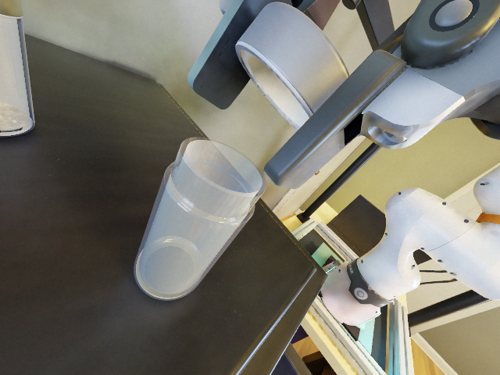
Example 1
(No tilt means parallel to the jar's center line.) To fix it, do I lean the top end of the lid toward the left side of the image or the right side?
Left side

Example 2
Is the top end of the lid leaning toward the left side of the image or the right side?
Right side

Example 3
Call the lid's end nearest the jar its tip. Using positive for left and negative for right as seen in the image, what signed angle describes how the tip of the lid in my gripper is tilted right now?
14°

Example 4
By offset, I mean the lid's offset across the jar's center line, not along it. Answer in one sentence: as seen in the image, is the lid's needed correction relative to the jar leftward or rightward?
Its needed correction is leftward.

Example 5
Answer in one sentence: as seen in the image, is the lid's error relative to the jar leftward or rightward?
Its error is rightward.

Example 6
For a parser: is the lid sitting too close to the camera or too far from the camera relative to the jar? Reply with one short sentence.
It is too far from the camera.

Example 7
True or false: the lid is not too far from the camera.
False

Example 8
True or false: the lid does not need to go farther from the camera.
True

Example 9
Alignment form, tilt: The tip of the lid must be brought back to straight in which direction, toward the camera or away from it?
The tip must be brought back 13° away from the camera.
